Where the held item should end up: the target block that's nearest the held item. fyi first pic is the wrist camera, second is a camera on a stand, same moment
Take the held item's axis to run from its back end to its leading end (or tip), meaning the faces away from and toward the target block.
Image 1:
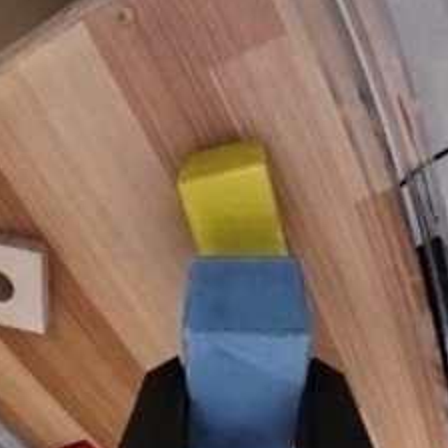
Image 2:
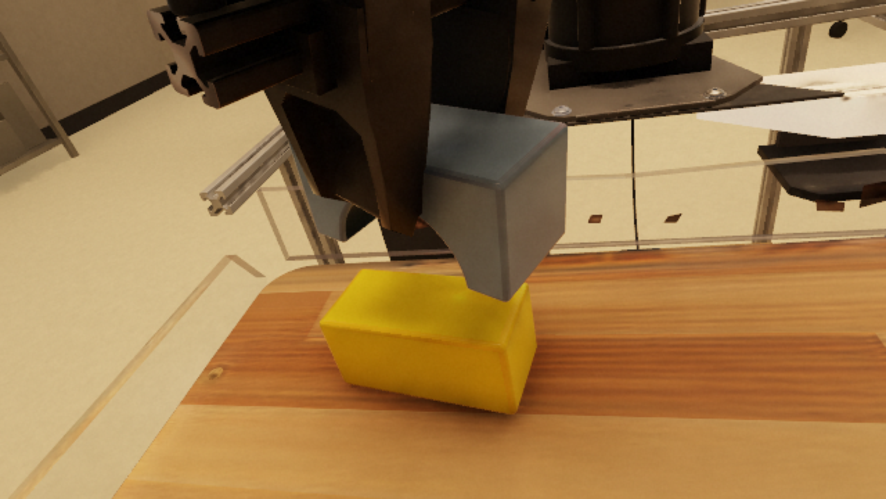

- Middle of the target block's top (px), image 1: [242, 254]
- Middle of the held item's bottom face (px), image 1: [243, 335]
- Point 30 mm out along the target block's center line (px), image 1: [244, 307]
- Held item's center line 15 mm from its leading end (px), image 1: [244, 373]
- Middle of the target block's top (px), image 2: [421, 301]
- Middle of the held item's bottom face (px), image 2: [435, 234]
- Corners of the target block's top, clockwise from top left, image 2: [360, 266], [529, 279], [503, 348], [315, 322]
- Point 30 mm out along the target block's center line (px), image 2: [397, 217]
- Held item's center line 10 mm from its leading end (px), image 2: [430, 201]
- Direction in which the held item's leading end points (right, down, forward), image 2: [0.12, 0.80, 0.59]
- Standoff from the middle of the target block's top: 0.0270 m
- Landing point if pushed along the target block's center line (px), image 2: [454, 312]
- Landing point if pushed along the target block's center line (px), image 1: [242, 285]
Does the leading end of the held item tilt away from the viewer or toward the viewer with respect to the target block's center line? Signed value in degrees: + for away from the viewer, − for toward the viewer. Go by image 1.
-5
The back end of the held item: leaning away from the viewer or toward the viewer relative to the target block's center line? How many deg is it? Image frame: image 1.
5° away
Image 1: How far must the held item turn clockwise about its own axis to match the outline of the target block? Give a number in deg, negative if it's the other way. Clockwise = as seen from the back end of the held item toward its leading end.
-14
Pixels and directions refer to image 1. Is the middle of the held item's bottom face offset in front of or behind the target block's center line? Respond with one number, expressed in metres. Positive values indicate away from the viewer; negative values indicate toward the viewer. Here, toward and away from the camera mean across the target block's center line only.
0.0125
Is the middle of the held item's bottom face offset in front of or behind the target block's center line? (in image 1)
Behind
